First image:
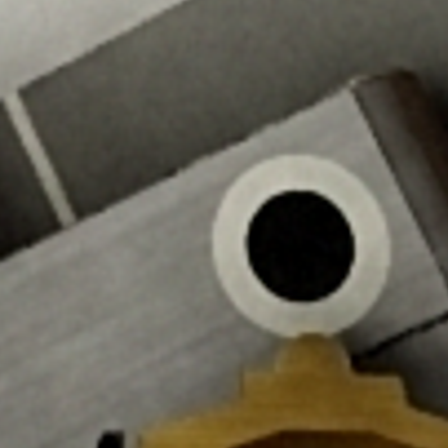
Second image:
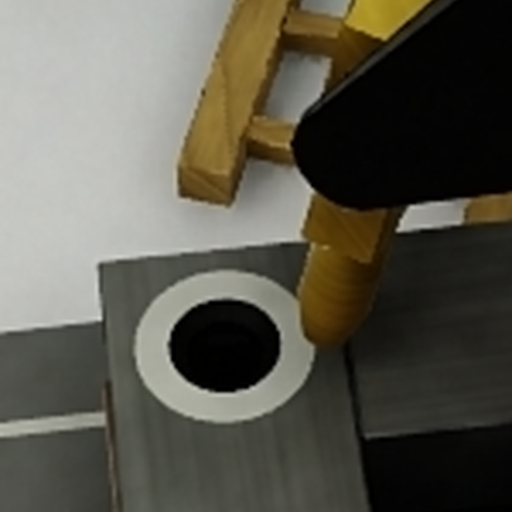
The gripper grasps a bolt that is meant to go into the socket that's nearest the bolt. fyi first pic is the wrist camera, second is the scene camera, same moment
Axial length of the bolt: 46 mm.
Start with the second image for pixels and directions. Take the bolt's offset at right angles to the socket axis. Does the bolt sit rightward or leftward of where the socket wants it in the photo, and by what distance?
Rightward, 8 mm
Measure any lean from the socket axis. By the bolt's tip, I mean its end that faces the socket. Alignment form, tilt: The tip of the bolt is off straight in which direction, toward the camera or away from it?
The tip is off straight by 13° toward the camera.
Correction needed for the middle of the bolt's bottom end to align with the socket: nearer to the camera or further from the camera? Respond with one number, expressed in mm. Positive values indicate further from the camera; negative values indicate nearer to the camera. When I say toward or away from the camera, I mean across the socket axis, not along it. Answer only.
1
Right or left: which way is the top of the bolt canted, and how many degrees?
Right, 12 degrees
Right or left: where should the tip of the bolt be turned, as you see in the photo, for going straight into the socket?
right
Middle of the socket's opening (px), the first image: (300, 246)
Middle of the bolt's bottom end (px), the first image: (310, 353)
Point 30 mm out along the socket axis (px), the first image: (197, 307)
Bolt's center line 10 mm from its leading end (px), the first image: (316, 396)
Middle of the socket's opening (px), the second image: (224, 345)
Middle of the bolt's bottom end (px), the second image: (323, 334)
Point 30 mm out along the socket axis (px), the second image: (216, 115)
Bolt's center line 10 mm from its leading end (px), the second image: (351, 243)
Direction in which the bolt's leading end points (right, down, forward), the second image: [-0.13, 0.63, 0.76]
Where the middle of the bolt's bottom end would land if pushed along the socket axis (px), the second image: (322, 357)
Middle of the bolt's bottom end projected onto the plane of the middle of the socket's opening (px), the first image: (319, 346)
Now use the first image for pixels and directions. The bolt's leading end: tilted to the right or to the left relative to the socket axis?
Left
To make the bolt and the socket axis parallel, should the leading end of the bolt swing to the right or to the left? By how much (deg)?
16 deg right
